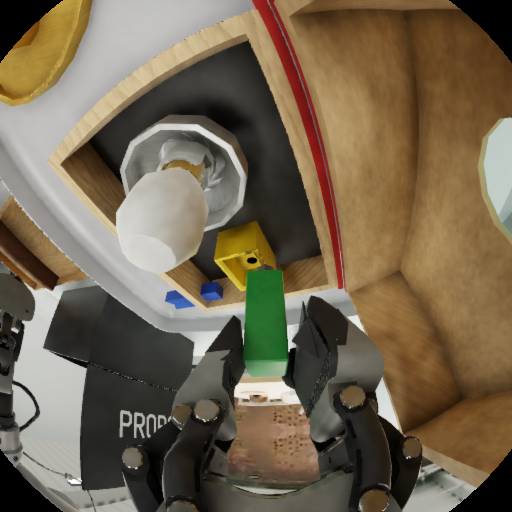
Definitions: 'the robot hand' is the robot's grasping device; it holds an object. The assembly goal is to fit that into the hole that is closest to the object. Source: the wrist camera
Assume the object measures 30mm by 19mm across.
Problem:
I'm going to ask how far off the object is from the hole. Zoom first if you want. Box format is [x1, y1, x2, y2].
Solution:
[160, 220, 340, 400]
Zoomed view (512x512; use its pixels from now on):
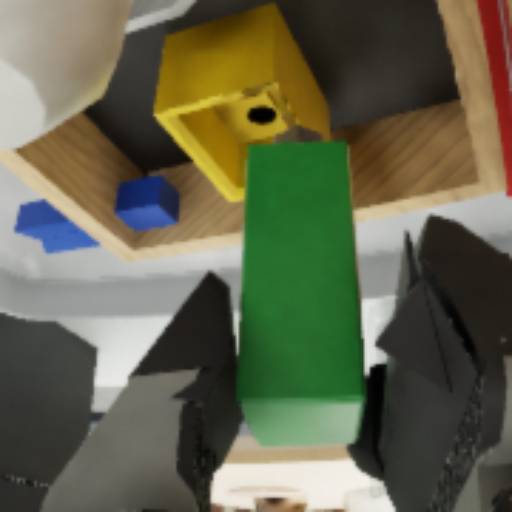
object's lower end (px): (299, 158)
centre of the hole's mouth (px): (249, 150)
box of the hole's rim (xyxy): [168, 92, 321, 196]
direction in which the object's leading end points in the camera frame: [0.01, -0.72, 0.69]
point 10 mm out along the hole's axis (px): (248, 189)
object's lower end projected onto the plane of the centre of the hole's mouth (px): (298, 139)
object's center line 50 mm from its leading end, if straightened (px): (305, 397)
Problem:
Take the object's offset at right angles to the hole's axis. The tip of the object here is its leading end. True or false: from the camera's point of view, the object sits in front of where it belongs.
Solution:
True
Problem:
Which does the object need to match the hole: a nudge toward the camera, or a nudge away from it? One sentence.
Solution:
It needs a nudge away from the camera.
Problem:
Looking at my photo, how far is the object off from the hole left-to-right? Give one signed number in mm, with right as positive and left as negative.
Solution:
+10.7 mm
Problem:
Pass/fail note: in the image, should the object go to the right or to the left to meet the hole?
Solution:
To the left
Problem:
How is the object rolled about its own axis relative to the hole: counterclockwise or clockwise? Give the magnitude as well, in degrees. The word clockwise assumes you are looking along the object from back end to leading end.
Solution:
clockwise, 17 degrees
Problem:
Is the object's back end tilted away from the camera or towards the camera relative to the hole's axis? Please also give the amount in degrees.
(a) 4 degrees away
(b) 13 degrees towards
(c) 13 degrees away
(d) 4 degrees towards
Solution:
d
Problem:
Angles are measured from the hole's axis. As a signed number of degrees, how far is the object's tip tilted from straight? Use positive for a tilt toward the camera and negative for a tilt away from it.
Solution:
-4°
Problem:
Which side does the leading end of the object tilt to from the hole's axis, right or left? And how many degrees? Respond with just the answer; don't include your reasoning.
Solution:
right, 1 degree
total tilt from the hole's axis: 4 degrees
